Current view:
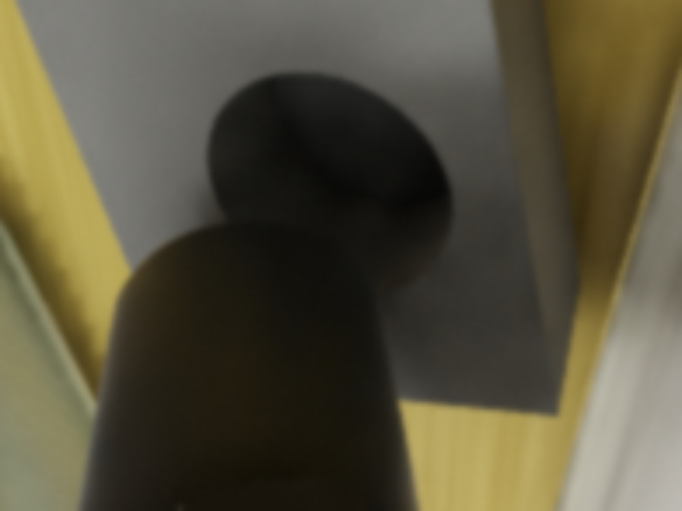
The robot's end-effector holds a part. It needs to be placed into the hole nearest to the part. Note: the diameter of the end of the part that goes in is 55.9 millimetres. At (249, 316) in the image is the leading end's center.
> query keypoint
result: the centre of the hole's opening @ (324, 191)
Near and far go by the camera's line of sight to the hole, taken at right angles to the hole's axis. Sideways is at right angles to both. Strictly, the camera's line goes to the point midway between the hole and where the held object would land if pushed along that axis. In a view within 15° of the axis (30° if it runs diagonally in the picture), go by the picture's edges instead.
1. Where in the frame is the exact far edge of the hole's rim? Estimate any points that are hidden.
(274, 267)
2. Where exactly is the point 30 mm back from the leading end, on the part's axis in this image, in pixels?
(250, 436)
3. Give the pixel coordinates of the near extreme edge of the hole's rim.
(385, 99)
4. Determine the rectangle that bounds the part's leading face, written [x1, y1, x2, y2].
[116, 216, 376, 401]
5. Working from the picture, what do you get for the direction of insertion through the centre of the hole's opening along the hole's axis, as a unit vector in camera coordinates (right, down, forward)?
[0.32, -0.47, 0.82]
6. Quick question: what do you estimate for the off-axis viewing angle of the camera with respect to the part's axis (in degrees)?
46 deg
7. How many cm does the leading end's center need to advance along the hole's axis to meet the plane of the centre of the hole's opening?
1.9 cm
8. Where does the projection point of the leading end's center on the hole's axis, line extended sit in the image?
(288, 244)
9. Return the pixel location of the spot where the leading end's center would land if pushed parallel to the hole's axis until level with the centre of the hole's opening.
(286, 261)
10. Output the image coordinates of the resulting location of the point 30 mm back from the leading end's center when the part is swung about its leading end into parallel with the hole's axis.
(176, 426)
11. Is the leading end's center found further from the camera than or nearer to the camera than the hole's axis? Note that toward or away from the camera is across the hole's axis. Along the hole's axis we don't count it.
Further
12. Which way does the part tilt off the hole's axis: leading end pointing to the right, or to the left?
Left
